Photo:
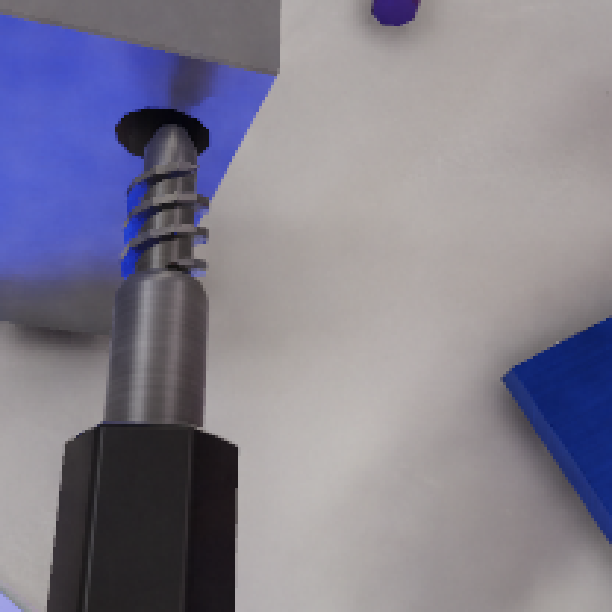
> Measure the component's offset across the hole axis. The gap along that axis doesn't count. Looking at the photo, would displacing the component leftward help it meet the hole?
Yes
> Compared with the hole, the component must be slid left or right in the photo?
Left
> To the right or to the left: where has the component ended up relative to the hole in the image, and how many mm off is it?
To the right, 1 mm
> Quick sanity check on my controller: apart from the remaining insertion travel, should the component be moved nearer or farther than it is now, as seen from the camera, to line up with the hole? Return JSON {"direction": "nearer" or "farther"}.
{"direction": "farther"}
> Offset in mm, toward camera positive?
6 mm
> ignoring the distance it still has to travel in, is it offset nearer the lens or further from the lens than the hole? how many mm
nearer the lens, 6 mm
